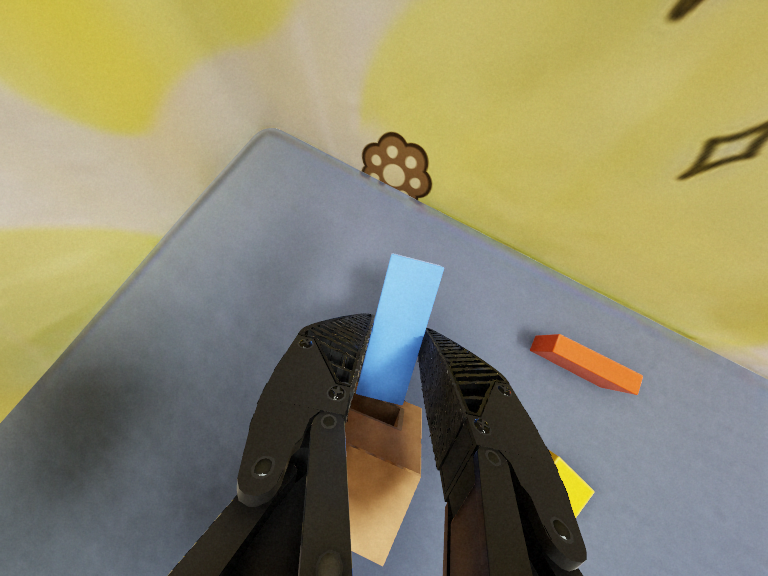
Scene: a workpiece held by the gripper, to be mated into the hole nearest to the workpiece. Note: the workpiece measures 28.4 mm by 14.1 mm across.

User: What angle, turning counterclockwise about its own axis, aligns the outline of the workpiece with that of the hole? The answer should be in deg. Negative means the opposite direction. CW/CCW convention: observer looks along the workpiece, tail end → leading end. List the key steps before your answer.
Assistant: Across its leading end, its midline runs from (357, 387) to (402, 398)
Matched to the hole, that would run from (357, 385) to (402, 400)
So it's rolled about 8° counterclockwise
=> -8
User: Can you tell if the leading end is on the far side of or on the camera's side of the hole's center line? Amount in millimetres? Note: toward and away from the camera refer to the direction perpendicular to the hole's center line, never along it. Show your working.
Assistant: Leading end at (379, 392), hole at (374, 407)
Gap along the axis ≈ 5.1 mm
Pushed straight in, it lands at (377, 399)
Its miss has a component of 8.2 px away from the camera
Scale that way ≈ 1.11 px/mm
Offset = 8.2 / 1.11 = 7.4 mm
=> far side, 7.4 mm
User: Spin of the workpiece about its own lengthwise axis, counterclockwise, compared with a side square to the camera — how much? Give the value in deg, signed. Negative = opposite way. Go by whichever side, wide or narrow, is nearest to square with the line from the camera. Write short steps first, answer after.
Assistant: Across its leading end, its midline runs from (357, 387) to (402, 398)
Square to the camera, that would run from (357, 385) to (402, 400)
So it's rolled about 6° counterclockwise
=> 6
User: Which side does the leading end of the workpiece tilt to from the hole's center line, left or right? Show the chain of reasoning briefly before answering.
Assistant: Leading end at (379, 392)
50 mm back along its center line: (400, 316)
If it were straight, that would be at (405, 318)
The difference has a component of 5.2 px left
At about 1.77 px/mm, that's 5.2 / 1.77 = 2.9 mm
Its tail end leans asin(2.9 / 50) = 3° that way, so its leading end points right
=> right
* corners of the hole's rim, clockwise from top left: (354, 390), (400, 408), (397, 427), (346, 406)
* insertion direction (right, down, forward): [-0.30, 0.93, 0.19]
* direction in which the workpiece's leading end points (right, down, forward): [-0.24, 0.95, 0.19]
